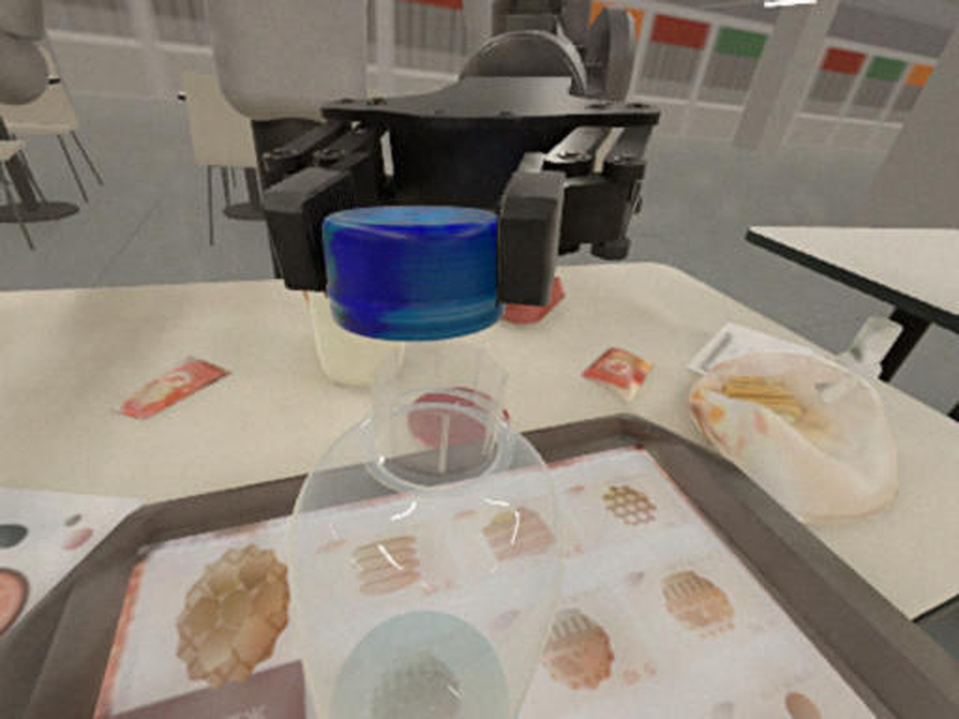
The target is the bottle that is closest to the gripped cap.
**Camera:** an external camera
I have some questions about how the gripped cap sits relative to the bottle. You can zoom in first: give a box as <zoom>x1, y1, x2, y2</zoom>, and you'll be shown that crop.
<zoom>250, 190, 540, 480</zoom>
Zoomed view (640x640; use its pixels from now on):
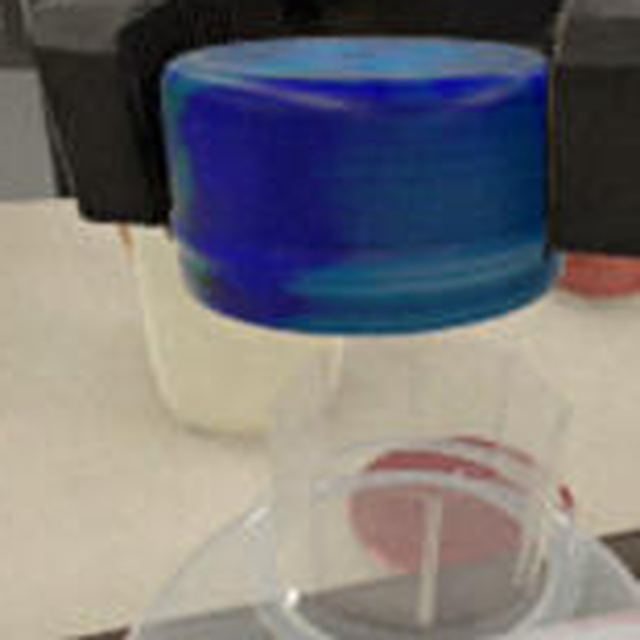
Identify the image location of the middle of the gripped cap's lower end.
(376, 268)
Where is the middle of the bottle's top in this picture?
(424, 406)
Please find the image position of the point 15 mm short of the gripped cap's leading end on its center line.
(368, 83)
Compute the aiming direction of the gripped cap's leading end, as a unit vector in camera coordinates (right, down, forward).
[-0.01, 0.91, 0.42]
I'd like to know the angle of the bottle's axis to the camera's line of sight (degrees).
56°
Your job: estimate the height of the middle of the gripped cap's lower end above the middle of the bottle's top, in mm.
10.6 mm
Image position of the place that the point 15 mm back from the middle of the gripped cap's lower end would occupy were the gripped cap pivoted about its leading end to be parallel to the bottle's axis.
(381, 90)
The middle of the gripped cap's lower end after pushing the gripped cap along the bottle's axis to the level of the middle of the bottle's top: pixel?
(373, 374)
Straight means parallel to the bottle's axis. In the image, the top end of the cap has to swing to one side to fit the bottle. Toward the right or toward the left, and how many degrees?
Toward the right, 4°
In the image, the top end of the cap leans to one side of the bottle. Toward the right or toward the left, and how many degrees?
Toward the left, 4°
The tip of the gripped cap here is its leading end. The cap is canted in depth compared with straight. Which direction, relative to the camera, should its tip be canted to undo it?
Away from the camera
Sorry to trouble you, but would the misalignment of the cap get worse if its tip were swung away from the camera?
No
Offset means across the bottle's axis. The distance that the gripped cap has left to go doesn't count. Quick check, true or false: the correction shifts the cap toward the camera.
True
